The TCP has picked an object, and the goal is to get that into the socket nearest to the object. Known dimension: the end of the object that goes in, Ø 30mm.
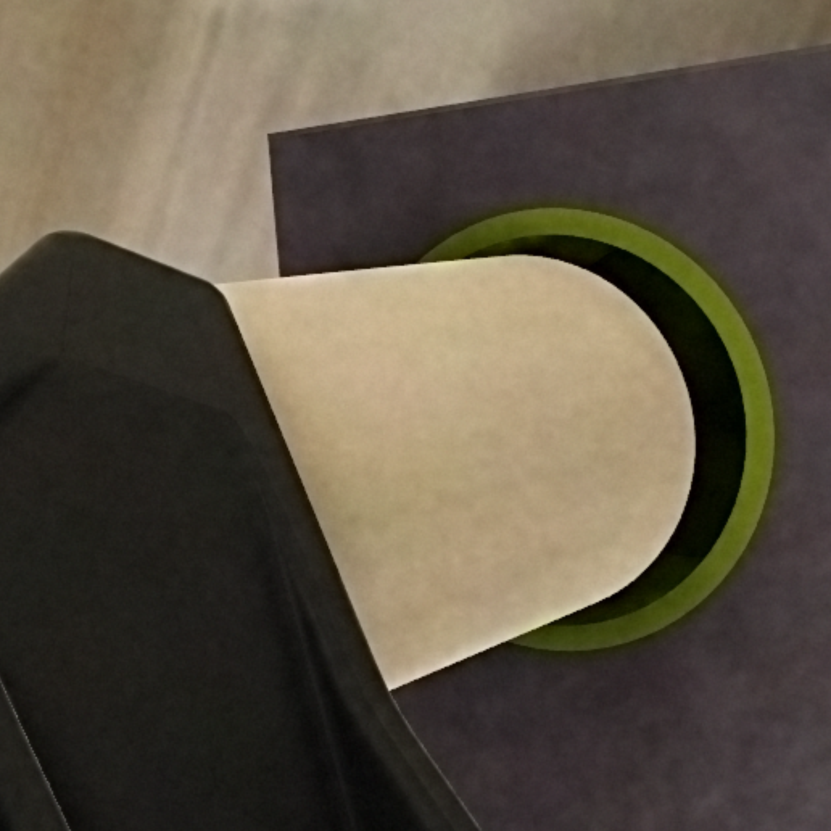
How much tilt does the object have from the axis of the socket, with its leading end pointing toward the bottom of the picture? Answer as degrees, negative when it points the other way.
0
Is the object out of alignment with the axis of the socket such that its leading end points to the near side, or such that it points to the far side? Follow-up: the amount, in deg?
near side, 6°
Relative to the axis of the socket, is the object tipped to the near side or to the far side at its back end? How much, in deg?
far side, 6°
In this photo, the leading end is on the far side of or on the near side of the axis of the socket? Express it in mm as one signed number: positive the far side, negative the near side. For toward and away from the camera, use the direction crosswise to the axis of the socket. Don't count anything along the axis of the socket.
0.2
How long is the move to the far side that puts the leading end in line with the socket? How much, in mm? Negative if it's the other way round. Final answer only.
-0.2
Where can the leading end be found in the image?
(526, 434)
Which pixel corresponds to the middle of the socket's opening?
(546, 432)
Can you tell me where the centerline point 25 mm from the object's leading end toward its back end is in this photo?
(365, 476)
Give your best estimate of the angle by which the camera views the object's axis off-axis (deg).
28°
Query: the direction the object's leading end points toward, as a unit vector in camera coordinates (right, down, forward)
[0.66, -0.14, 0.74]
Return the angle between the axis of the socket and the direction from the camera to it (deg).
22°
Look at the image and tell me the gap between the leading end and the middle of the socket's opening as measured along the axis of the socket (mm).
4.1 mm
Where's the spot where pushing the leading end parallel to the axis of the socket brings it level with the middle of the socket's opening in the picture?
(544, 429)
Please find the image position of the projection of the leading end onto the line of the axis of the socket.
(528, 437)
